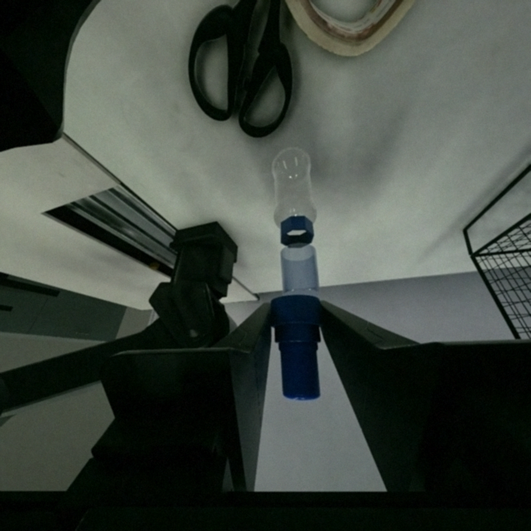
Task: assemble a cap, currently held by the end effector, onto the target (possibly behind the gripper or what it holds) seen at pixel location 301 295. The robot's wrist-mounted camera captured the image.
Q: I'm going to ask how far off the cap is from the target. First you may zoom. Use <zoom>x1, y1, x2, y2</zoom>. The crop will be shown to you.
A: <zoom>210, 280, 370, 440</zoom>
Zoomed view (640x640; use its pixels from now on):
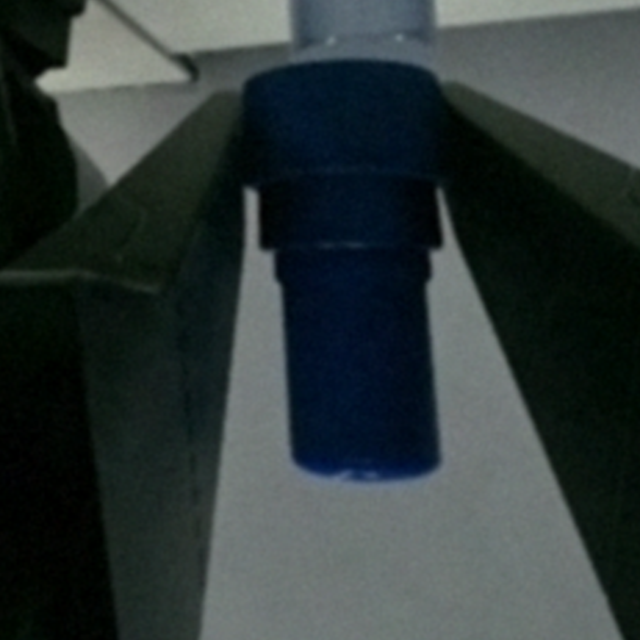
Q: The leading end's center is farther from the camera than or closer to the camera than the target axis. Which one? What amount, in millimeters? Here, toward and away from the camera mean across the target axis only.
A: Farther, 2 mm
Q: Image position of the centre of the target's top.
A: [365, 62]
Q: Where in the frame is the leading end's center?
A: [338, 85]
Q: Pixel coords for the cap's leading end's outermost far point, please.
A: [341, 107]
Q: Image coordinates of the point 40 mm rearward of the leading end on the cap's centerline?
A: [362, 415]
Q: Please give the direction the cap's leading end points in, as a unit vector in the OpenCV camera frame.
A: [0.00, -0.90, 0.44]
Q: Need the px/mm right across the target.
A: 7.2
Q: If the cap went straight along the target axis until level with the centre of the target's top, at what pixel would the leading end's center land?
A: [337, 66]
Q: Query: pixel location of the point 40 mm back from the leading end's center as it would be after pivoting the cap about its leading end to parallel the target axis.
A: [358, 416]
